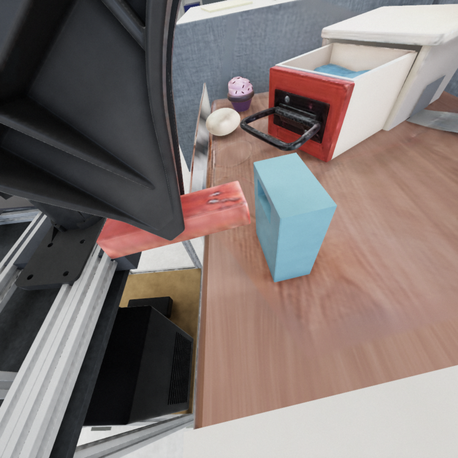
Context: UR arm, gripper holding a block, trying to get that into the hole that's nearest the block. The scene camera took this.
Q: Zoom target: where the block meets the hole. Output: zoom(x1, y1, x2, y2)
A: zoom(40, 60, 310, 330)
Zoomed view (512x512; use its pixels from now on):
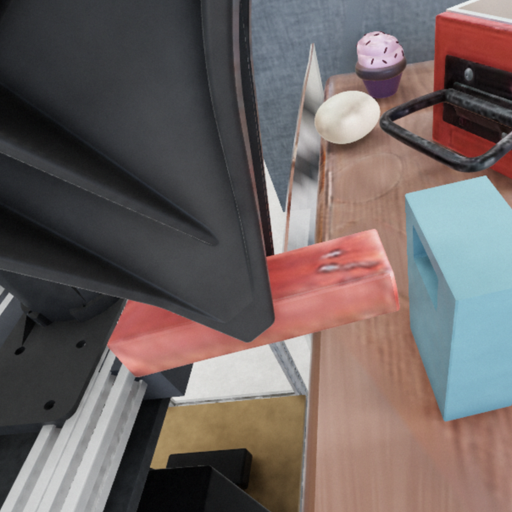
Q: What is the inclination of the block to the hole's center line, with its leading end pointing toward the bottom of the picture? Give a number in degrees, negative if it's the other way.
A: -1
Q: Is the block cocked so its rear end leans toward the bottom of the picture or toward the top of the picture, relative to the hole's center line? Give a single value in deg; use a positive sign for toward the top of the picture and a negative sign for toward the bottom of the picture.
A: -1
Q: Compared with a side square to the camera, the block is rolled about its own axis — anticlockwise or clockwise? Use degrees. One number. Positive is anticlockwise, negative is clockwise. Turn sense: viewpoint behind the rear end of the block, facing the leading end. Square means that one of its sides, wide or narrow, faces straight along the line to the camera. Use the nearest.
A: -35
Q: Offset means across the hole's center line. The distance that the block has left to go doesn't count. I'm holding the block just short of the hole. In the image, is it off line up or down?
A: up
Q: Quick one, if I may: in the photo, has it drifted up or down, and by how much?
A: Up, 2.6 mm
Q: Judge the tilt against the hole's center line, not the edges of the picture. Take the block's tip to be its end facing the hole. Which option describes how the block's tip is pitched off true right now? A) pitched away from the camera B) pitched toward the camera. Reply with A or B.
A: B
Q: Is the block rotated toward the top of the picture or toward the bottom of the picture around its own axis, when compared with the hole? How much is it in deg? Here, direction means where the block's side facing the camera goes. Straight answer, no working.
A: up, 9°
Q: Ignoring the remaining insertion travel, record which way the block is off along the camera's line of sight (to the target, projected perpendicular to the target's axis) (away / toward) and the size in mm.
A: Toward, 10.2 mm
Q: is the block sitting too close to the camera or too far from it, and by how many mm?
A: too close to the camera, 10.2 mm
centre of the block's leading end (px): [388, 267]
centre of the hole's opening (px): [424, 267]
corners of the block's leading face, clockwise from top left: [376, 226], [394, 271], [401, 311], [383, 264]
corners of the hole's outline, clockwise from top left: [412, 223], [438, 278], [436, 312], [413, 258]
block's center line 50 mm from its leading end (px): [239, 305]
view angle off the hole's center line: 78°
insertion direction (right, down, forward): [0.97, -0.23, 0.02]
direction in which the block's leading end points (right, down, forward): [0.97, -0.25, -0.02]
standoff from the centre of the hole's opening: 13.7 mm
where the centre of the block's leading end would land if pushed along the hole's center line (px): [429, 258]
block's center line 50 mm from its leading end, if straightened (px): [237, 302]
